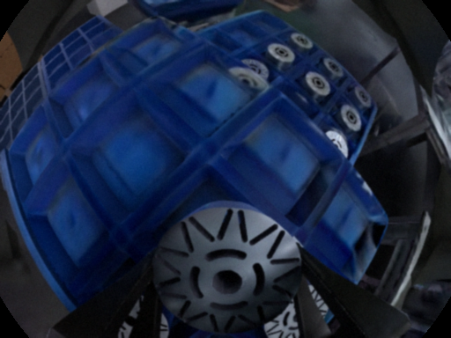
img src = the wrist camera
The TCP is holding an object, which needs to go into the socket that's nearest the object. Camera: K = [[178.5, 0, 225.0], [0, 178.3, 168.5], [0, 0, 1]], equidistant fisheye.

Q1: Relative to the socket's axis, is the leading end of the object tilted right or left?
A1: Right
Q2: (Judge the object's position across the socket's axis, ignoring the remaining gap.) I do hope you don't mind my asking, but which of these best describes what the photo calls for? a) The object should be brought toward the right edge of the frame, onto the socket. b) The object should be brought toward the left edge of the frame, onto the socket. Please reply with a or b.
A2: b
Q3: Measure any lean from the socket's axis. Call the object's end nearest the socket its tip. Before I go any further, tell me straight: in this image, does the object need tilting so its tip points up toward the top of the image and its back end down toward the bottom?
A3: No
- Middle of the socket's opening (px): [210, 244]
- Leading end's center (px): [226, 253]
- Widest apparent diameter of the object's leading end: 106 px
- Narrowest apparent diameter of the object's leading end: 95 px
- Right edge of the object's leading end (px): [279, 251]
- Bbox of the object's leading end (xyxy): [173, 200, 279, 296]
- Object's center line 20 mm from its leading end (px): [226, 265]
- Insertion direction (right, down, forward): [-0.11, 0.22, 0.97]
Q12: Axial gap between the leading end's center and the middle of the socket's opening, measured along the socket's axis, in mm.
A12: Can't tell exactly from nearly end-on: about 17 to 34 mm. A side view would settle it.
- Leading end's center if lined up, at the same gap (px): [212, 252]
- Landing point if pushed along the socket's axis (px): [222, 244]
